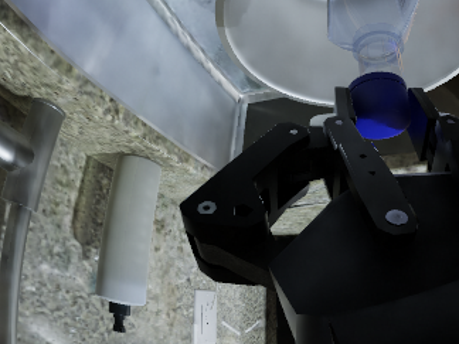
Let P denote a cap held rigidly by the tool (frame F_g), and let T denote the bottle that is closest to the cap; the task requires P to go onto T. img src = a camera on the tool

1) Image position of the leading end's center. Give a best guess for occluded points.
[376, 90]

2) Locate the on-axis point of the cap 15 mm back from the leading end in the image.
[379, 114]

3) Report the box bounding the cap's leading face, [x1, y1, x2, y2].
[347, 71, 406, 107]

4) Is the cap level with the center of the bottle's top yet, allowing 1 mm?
No

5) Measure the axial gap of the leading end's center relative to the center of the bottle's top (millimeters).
14.4

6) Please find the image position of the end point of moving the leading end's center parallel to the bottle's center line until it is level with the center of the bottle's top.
[373, 69]

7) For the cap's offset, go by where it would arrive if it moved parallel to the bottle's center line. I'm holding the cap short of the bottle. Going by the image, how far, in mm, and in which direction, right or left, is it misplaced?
4.2 mm, left

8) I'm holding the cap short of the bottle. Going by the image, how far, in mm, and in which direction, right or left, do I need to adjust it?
4.2 mm, right

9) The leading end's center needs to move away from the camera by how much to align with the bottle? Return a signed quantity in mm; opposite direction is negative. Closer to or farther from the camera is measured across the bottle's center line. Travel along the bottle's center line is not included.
8.1

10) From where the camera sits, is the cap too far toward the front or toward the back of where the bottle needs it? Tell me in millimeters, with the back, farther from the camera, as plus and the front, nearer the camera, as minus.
-8.1 mm

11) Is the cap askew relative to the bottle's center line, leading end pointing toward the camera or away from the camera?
Away

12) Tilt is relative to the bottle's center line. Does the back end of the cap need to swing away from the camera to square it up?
Yes

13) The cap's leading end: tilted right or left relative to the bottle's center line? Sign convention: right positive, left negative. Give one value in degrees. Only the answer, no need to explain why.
0

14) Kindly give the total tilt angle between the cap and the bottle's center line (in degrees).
4
